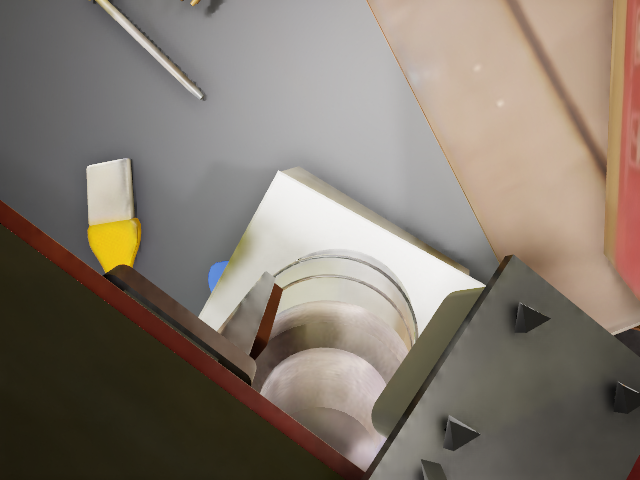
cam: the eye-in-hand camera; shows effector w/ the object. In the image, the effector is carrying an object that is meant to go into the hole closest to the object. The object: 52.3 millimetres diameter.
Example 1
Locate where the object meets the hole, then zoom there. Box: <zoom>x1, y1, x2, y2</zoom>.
<zoom>170, 130, 520, 480</zoom>
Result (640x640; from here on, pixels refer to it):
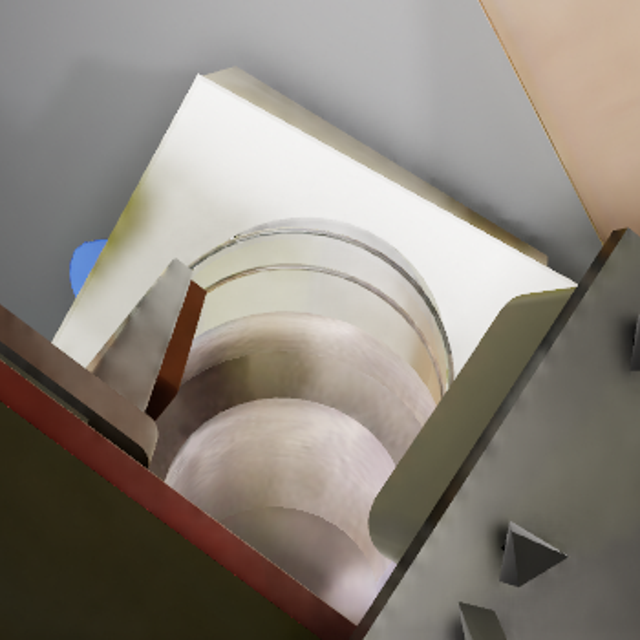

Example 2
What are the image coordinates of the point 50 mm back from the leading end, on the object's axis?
(282, 526)

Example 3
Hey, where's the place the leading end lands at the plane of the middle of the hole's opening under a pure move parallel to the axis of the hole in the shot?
(284, 349)

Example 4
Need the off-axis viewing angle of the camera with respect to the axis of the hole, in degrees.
13°

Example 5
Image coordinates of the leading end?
(294, 379)

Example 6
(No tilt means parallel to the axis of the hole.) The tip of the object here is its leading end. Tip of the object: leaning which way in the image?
Right

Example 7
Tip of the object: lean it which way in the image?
Left

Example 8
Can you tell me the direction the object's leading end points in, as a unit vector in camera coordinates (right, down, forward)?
[0.05, -0.22, 0.97]

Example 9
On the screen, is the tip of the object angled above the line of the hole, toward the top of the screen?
Yes

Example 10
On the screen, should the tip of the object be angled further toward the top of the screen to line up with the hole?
No

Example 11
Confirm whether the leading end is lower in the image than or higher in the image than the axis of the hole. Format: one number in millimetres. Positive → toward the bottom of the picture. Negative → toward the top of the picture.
-2.2

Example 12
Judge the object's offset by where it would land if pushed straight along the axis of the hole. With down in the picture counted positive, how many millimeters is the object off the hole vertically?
-2.2 mm

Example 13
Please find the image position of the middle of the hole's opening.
(305, 360)

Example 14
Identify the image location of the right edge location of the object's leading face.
(453, 383)

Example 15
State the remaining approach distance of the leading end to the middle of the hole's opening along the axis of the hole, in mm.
Hard to tell when looking along the axis: probably 5 to 28 mm. A side view would settle it.
